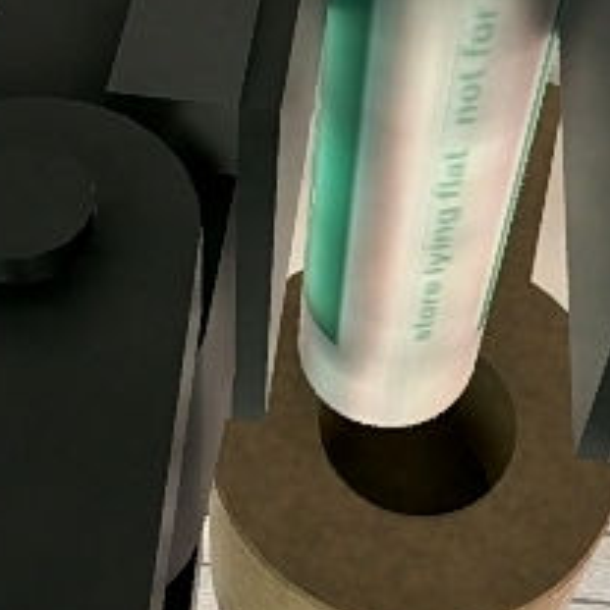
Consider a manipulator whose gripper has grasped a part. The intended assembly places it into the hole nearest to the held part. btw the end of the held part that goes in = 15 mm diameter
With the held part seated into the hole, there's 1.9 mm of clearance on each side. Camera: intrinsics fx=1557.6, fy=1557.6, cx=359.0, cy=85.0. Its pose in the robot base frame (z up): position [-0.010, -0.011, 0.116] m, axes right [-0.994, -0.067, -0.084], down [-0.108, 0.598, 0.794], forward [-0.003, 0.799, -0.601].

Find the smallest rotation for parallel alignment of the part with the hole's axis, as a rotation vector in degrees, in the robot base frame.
[-2, 0, 0]

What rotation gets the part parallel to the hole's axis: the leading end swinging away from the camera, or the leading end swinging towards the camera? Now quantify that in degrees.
Away, 2°

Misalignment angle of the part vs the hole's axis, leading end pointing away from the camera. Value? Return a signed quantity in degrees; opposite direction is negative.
-2

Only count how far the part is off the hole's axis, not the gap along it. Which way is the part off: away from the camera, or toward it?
toward

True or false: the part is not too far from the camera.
True

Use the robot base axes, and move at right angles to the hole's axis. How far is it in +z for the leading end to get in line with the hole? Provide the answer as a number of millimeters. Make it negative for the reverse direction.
-2

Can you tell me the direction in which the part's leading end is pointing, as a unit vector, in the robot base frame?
[0.00, 1.00, 0.04]
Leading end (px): (386, 352)
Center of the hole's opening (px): (417, 420)
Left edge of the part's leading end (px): (300, 334)
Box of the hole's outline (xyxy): [318, 331, 516, 517]
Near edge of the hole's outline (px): (399, 514)
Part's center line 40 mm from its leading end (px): (434, 48)
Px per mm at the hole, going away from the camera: 9.7
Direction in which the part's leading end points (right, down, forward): [-0.07, 0.63, 0.77]
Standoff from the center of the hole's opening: 17 mm
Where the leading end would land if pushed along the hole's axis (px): (371, 437)
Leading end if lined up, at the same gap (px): (437, 335)
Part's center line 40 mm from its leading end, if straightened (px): (436, 68)
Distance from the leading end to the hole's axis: 5 mm
